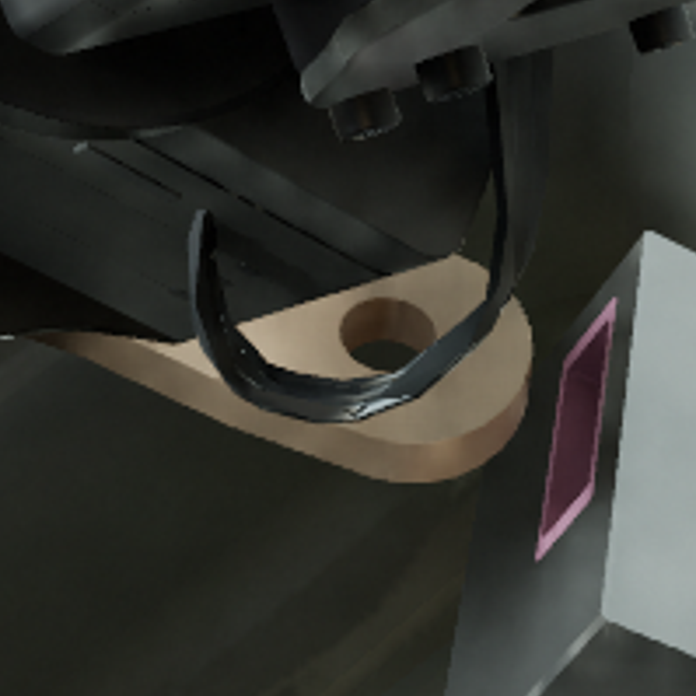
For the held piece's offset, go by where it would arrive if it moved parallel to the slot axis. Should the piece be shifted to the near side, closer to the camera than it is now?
No

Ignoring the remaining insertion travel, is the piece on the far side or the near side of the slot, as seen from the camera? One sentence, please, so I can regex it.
It is on the near side.

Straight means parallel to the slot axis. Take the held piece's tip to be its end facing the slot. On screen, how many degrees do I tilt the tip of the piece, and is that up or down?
6.8°, down

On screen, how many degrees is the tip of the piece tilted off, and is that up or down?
6.8°, up

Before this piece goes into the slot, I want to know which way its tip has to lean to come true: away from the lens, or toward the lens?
Away from the lens

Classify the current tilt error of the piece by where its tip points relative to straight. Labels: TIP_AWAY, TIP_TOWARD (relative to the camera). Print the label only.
TIP_TOWARD

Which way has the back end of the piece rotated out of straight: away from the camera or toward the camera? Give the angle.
Away from the camera, 21.5°
